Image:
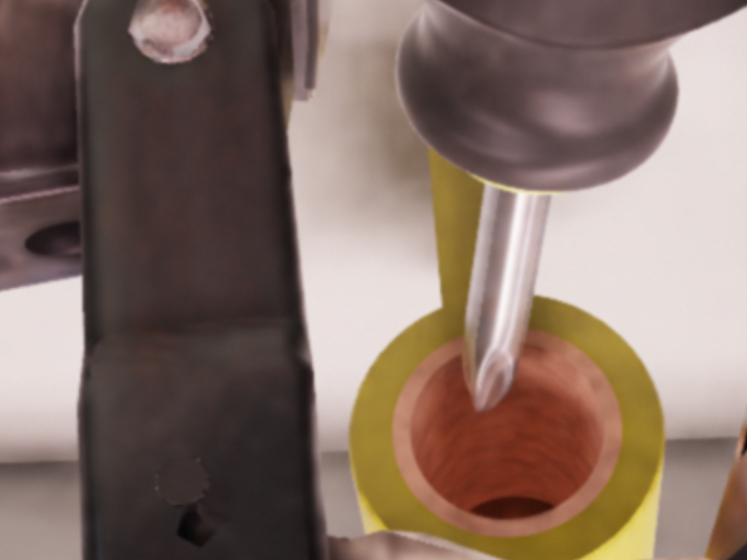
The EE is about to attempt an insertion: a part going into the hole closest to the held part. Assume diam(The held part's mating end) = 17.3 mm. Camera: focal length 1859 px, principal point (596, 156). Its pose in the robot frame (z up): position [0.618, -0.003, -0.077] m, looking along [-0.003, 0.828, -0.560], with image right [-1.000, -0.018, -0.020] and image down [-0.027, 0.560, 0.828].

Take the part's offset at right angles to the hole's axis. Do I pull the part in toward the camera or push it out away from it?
Pull it in toward the camera, 2.3 mm.
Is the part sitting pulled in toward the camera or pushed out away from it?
Pushed out away from the camera, 2.3 mm.
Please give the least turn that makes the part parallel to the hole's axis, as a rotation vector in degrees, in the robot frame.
[-13, 0, 8]
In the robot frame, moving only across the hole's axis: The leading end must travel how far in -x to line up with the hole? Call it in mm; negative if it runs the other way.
2.7
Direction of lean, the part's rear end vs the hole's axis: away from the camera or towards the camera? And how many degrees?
Away, 12.2 deg
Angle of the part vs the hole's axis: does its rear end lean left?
No
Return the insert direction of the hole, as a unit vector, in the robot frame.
[0.00, 1.00, 0.00]
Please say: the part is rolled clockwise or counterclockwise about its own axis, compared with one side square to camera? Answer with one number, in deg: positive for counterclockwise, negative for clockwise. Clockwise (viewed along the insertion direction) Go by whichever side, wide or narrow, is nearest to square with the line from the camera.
22.9
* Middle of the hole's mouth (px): (507, 428)
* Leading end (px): (481, 407)
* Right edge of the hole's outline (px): (604, 421)
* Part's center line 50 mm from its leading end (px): (547, 28)
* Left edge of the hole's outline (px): (409, 435)
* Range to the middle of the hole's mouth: 19.0 cm
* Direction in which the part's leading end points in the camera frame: [-0.15, 0.72, 0.67]
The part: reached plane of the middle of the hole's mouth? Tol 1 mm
Yes
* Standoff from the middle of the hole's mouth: 0.5 mm
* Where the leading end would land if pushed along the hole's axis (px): (481, 409)
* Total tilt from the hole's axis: 15.0 deg
